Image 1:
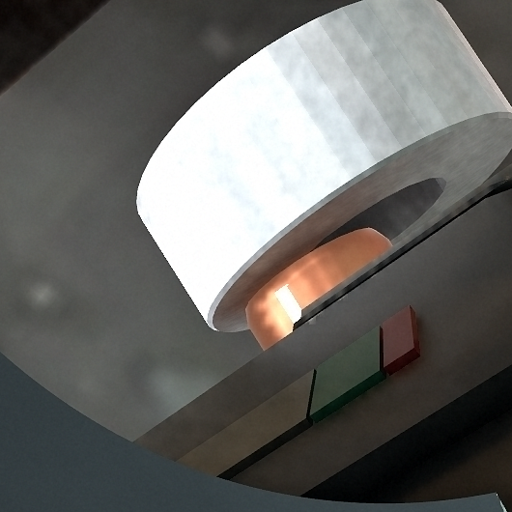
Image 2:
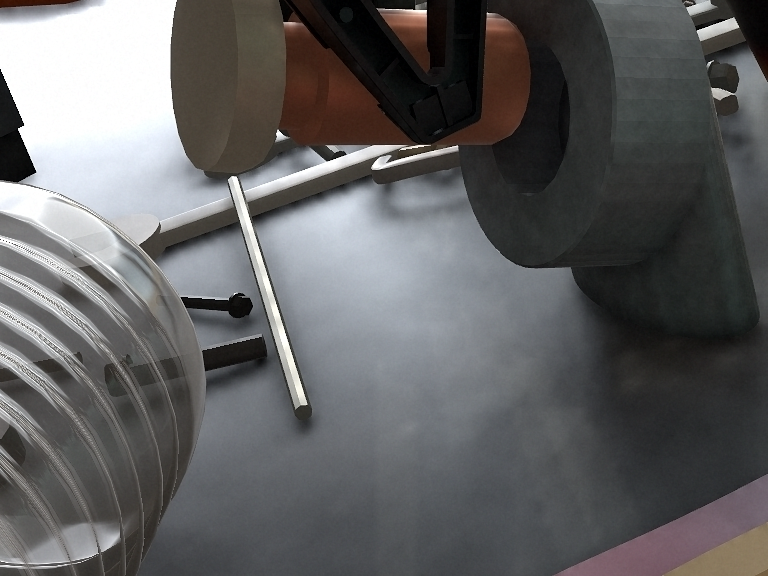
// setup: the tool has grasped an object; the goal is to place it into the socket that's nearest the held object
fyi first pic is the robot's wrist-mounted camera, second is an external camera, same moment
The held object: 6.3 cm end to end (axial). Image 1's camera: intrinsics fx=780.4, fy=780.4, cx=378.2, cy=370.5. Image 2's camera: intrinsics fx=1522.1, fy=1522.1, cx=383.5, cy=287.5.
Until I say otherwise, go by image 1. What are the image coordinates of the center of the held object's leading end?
(311, 271)

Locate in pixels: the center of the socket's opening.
(367, 234)

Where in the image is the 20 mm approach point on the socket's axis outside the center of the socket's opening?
(434, 336)

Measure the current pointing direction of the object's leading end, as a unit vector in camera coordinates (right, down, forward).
[-0.54, -0.84, 0.05]

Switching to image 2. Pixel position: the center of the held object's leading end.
(499, 79)

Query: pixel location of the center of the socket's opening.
(527, 116)

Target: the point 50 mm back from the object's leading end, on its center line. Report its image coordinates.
(264, 75)

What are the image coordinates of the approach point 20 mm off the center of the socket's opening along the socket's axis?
(436, 115)

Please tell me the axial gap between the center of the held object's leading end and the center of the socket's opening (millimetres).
1 mm

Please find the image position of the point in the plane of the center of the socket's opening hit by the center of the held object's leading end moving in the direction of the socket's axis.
(504, 79)

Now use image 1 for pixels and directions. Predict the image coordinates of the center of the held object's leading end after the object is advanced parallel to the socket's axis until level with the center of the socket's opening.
(307, 266)

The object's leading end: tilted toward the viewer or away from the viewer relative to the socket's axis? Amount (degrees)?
toward, 1°

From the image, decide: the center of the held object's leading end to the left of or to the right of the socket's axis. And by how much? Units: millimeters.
left, 11 mm

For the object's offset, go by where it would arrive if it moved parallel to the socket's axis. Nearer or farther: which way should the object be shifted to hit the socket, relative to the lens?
Farther

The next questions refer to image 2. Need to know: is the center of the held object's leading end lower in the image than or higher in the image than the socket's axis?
higher
